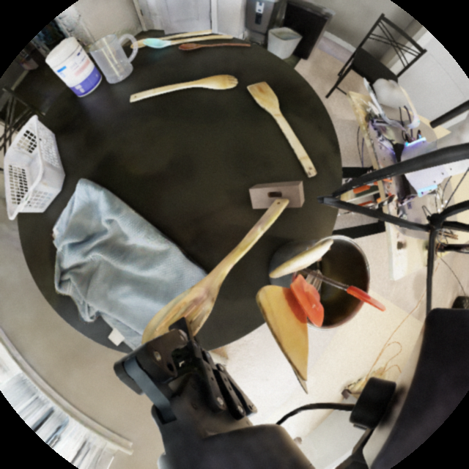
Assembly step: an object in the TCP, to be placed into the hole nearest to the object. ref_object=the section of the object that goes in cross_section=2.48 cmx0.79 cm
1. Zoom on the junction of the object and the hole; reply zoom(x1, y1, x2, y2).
zoom(250, 160, 350, 260)
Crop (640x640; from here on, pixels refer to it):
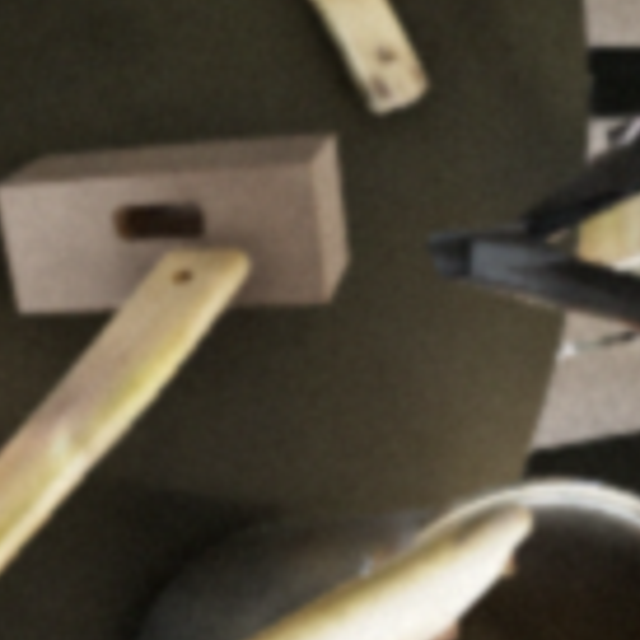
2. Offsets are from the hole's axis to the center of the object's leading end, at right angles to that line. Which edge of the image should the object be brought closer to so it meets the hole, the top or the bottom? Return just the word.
top
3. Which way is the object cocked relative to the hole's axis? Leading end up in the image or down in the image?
up
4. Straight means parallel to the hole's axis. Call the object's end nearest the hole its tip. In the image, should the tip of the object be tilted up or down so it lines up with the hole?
down
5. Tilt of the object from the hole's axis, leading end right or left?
right
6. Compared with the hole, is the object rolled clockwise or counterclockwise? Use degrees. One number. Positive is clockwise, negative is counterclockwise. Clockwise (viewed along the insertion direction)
-1
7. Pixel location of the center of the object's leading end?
[211, 258]
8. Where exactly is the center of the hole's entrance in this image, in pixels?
[158, 221]
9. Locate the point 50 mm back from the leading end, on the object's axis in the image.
[130, 353]
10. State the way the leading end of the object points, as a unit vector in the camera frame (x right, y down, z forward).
[0.57, -0.58, 0.58]
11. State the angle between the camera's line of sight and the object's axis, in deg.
38°
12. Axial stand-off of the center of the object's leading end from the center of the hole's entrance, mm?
Unclear from this far: roughly 0 to 32 mm. A closer look would help.
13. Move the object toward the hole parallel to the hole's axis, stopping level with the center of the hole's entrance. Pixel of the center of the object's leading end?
[215, 254]
